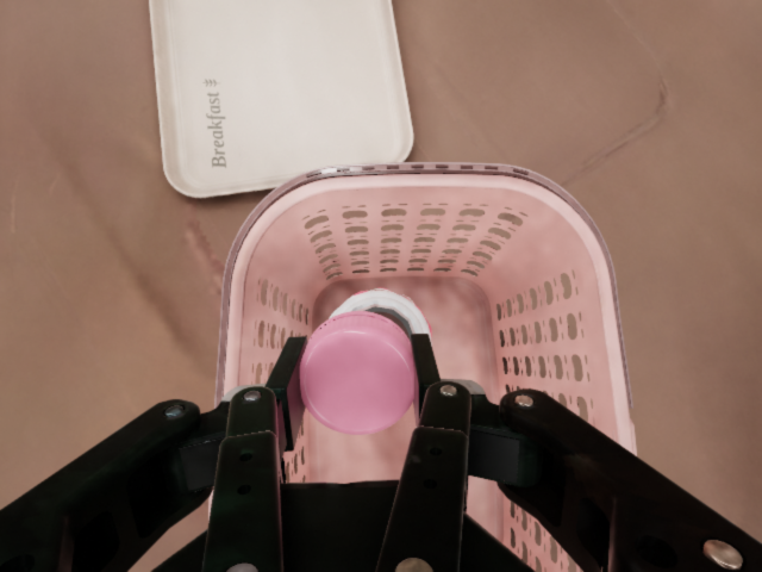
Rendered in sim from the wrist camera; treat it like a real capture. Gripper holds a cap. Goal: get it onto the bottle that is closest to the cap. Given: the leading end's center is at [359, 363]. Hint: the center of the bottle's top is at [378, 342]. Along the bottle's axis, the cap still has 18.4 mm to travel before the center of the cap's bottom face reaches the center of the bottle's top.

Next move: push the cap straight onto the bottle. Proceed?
Not yet. Tilt the cap's back end 23° up in the image, pivoting on its leading end. Move the cap 6.9 mm right and 7.7 mm up in the image. Then push it straight on.
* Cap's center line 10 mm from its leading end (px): [358, 376]
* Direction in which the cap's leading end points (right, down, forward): [0.00, -0.27, 0.96]
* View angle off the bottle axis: 1°
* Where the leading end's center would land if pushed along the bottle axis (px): [361, 361]
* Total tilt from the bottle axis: 23°
